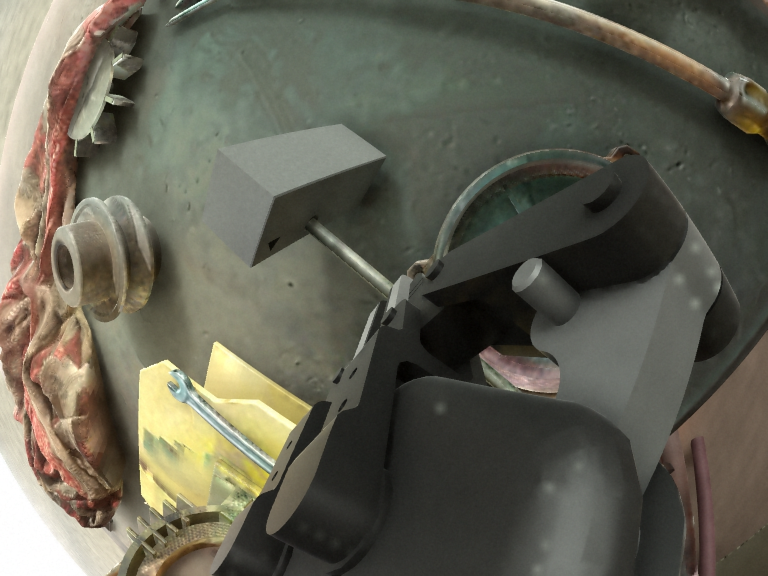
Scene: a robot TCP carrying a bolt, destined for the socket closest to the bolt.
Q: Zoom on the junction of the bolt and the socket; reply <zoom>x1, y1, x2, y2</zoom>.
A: <zoom>280, 180, 380, 280</zoom>
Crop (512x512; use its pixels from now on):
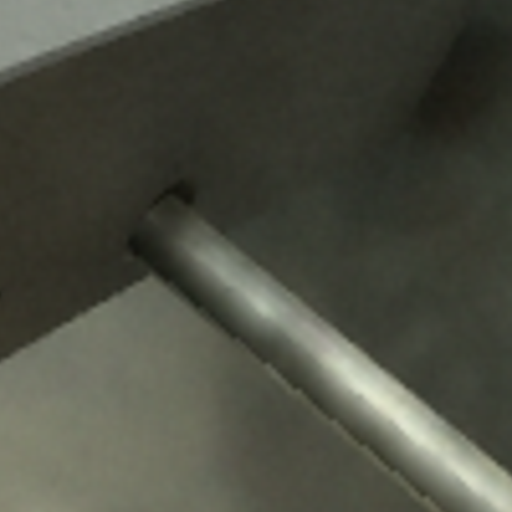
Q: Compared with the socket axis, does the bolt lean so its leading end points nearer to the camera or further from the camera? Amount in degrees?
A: Nearer, 1°
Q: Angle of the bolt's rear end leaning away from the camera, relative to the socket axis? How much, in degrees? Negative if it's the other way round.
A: +1
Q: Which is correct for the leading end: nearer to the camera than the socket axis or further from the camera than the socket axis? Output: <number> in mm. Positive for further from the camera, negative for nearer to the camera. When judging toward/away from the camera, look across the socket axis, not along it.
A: -5
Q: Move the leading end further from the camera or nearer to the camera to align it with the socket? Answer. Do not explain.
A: Further
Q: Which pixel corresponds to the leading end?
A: [150, 225]
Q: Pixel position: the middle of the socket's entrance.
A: [161, 218]
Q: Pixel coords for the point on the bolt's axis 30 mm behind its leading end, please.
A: [447, 472]
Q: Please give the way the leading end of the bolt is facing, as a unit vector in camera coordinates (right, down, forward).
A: [-0.77, -0.64, 0.04]
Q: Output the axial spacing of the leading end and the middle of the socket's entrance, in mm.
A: 1 mm
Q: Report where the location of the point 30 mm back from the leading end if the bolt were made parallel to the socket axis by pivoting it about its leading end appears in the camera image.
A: [445, 473]
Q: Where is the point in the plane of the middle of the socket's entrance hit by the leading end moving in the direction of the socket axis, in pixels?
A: [138, 215]
